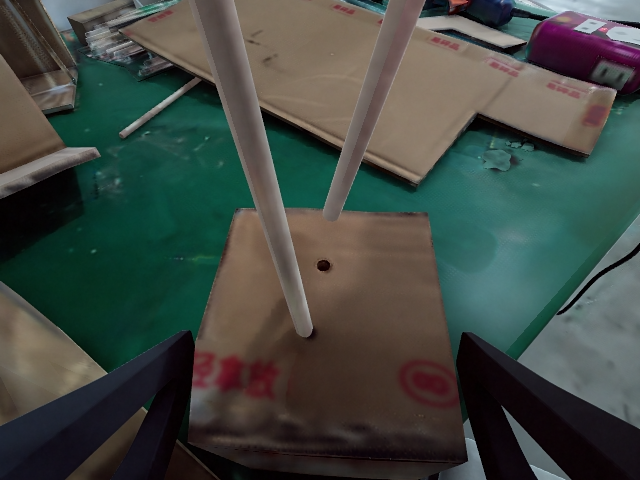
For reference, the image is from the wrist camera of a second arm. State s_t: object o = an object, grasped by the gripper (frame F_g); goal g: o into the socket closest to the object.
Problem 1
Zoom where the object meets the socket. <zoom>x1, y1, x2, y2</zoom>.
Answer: <zoom>210, 120, 410, 320</zoom>
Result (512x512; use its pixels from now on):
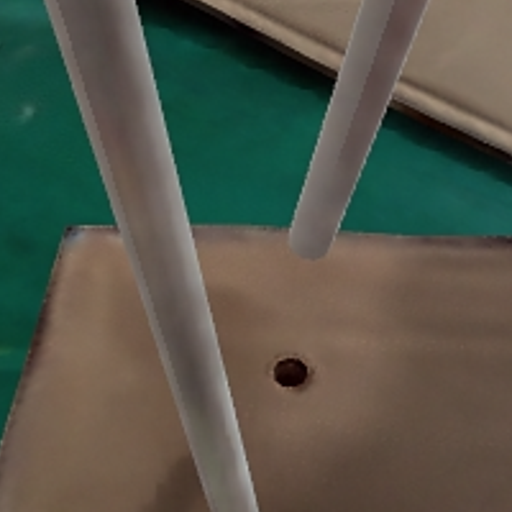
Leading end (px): (308, 244)
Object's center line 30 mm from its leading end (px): (379, 45)
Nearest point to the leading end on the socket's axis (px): (286, 249)
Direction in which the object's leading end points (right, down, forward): [-0.16, 0.46, 0.87]
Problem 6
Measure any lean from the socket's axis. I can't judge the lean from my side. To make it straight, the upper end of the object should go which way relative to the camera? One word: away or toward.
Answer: away
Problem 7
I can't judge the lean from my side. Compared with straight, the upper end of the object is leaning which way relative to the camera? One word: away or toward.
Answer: toward
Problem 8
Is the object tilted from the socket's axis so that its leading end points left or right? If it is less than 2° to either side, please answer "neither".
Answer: Left
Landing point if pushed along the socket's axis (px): (308, 368)
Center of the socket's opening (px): (290, 372)
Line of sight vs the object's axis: 33°
